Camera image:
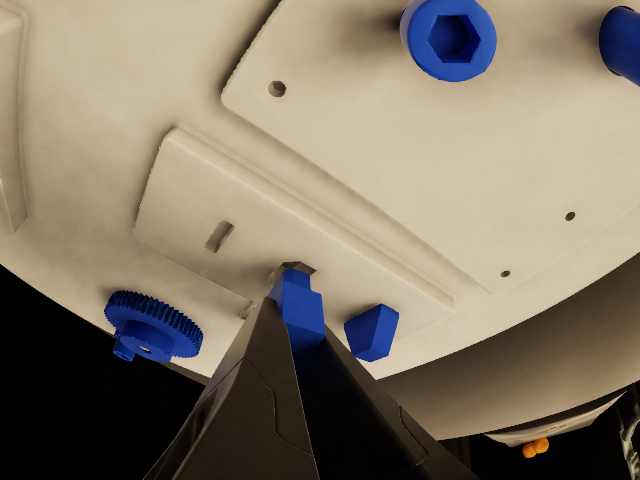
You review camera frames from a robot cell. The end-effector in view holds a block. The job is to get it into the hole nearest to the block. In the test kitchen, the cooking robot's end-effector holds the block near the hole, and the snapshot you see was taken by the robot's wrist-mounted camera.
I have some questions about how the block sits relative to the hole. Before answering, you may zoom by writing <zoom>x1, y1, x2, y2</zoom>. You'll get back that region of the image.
<zoom>250, 240, 350, 340</zoom>
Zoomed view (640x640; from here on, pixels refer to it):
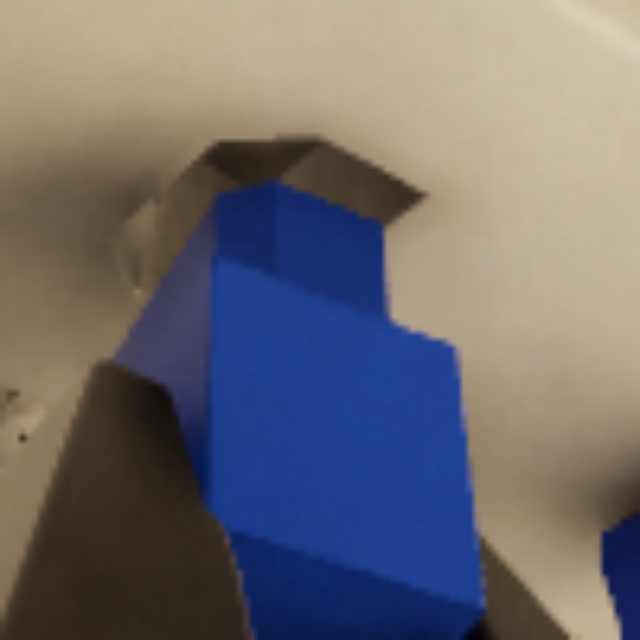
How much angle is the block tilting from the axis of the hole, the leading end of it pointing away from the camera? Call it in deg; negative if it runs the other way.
14
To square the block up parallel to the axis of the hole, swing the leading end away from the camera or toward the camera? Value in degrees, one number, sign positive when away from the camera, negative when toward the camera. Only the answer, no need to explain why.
-14
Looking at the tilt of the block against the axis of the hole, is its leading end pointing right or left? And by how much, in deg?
left, 7°
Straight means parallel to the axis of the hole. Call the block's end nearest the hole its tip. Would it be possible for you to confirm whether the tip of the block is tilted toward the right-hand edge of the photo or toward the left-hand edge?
It is tilted toward the left-hand edge.
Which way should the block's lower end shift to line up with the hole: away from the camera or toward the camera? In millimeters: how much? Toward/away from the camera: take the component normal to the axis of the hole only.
toward, 0.2 mm
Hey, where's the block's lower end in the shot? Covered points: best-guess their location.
(235, 306)
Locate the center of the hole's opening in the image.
(246, 234)
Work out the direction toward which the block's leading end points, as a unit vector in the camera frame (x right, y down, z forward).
[-0.07, -0.55, 0.83]
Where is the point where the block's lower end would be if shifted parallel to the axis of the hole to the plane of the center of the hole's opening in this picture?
(248, 237)
